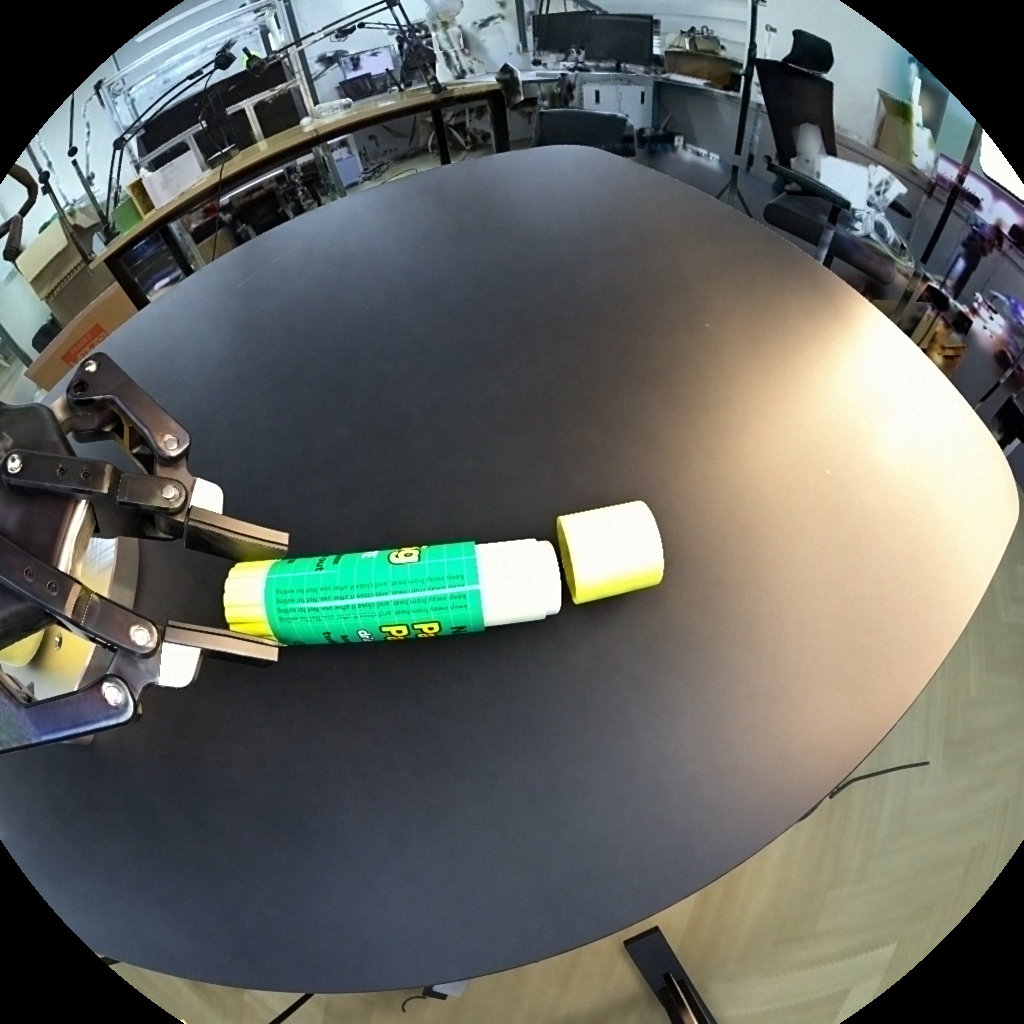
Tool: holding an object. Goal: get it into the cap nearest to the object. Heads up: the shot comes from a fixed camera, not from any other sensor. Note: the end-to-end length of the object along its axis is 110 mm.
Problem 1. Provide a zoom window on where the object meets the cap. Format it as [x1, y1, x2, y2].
[220, 350, 640, 770]
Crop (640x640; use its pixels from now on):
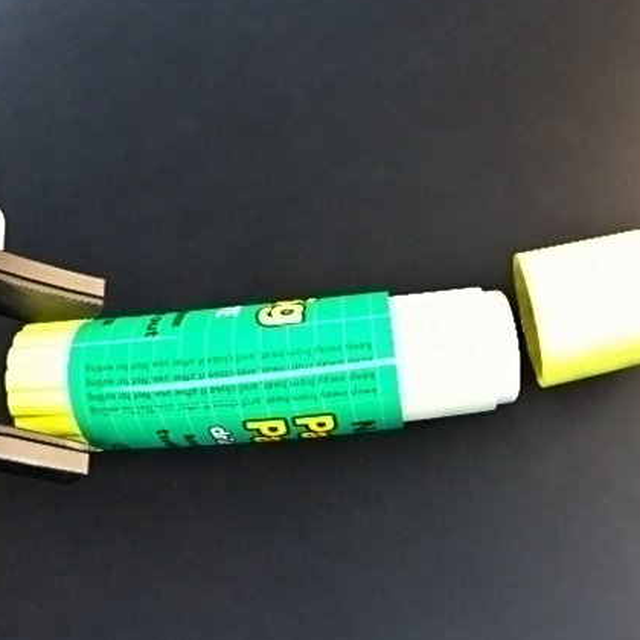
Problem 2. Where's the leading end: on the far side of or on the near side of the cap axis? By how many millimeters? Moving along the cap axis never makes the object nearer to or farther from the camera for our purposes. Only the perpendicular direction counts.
Hard to tell from this view: probably between 11.0 mm to the near side and 3.0 mm to the far side. A closer look or another angle would help.
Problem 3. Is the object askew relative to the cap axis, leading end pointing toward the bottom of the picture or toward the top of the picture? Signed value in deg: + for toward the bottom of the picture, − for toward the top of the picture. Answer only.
4
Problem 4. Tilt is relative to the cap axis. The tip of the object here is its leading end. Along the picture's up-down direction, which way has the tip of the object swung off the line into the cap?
Downward
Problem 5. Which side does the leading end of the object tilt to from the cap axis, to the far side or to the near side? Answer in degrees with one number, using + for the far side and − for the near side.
7
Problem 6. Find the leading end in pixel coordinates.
x=506, y=345
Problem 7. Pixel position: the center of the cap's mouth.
x=528, y=321
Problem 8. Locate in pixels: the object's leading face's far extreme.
x=496, y=346
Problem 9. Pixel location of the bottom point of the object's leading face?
x=513, y=401
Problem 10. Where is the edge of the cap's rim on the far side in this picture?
x=522, y=323
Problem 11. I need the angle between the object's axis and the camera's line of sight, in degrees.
79°
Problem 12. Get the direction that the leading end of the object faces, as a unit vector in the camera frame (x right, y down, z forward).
[0.99, -0.10, 0.12]
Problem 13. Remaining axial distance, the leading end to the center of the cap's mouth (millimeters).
5.8 mm
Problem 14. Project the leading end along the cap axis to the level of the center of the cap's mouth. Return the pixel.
x=532, y=340
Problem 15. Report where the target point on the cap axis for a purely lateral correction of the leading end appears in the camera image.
x=502, y=326
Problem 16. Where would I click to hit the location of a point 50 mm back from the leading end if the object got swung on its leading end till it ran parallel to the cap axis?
x=287, y=387
